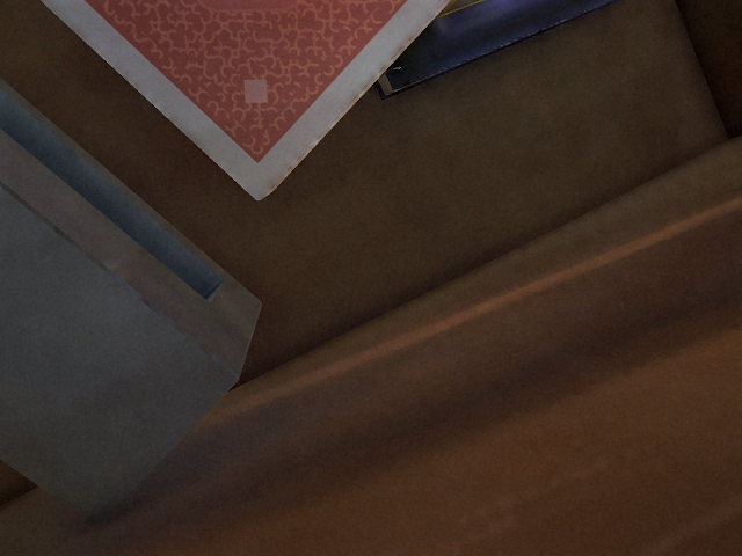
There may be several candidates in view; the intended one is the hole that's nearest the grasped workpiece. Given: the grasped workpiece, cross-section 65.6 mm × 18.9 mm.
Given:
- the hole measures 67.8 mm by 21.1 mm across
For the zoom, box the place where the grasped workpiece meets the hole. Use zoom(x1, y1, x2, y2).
zoom(0, 0, 460, 460)
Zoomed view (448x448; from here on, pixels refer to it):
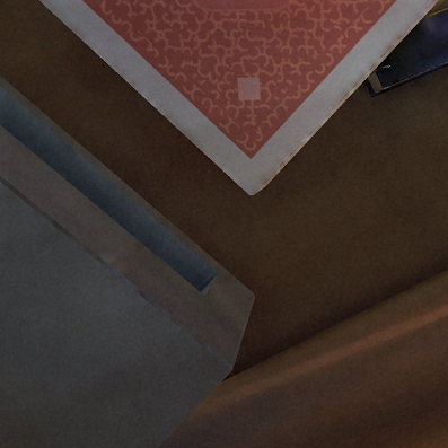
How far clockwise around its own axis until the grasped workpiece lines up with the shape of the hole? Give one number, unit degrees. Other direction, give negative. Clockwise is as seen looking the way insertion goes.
-3
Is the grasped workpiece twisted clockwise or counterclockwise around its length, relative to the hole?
Clockwise
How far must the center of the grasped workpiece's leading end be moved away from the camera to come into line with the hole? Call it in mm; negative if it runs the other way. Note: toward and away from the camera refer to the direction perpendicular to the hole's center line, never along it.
3.0
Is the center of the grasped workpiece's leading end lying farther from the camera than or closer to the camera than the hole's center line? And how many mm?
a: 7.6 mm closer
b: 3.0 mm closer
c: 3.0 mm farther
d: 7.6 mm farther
b
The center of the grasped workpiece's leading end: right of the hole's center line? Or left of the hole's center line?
Left
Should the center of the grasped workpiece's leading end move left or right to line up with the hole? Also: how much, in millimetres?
Right, 6.2 mm
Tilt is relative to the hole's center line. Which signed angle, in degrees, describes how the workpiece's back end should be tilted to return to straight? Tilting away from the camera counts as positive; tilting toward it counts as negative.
+2°
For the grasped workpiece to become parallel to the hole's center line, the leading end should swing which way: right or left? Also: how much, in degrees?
0°
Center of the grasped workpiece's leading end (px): [143, 86]
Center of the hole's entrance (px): [97, 186]
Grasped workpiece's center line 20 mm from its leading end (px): [204, 15]
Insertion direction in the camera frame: [-0.69, 0.71, 0.12]
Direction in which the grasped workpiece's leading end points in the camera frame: [-0.70, 0.70, 0.15]
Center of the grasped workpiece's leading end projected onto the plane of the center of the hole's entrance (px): [70, 171]
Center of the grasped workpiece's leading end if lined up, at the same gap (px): [168, 105]
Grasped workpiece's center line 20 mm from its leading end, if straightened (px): [204, 15]
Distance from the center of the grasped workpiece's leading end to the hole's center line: 6.9 mm
